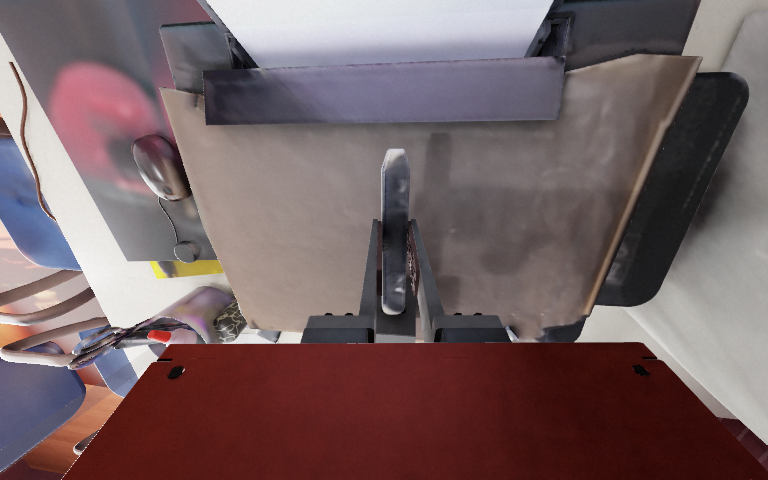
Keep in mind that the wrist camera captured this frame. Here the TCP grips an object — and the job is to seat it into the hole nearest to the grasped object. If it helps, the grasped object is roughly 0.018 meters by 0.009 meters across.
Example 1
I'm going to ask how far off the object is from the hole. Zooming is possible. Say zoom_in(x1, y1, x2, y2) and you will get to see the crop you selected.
zoom_in(320, 230, 450, 360)
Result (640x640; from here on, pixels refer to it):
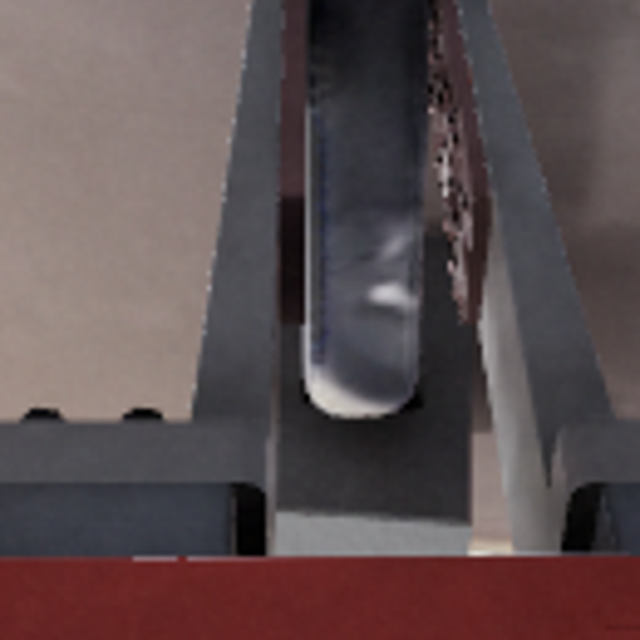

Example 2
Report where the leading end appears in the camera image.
(359, 403)

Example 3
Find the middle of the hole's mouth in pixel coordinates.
(361, 383)

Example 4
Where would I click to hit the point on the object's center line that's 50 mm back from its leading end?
(364, 130)

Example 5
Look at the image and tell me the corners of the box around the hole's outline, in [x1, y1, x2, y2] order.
[295, 357, 427, 410]

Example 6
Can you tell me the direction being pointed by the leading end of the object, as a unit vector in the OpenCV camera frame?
[0.00, 0.91, 0.41]

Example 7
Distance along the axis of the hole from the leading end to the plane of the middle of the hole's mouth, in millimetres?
3 mm

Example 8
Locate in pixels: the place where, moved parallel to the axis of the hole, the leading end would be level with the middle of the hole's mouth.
(359, 416)

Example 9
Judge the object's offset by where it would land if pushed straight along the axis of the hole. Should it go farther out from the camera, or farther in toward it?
Farther out from the camera, 8 mm.

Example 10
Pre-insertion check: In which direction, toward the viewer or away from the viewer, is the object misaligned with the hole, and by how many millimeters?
Toward the viewer, 8 mm

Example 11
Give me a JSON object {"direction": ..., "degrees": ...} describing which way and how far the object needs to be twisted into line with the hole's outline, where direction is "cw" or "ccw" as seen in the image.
{"direction": "cw", "degrees": 8}

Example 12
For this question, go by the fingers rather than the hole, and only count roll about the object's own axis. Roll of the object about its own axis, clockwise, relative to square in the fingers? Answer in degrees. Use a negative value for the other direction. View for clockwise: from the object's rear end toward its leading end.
-1
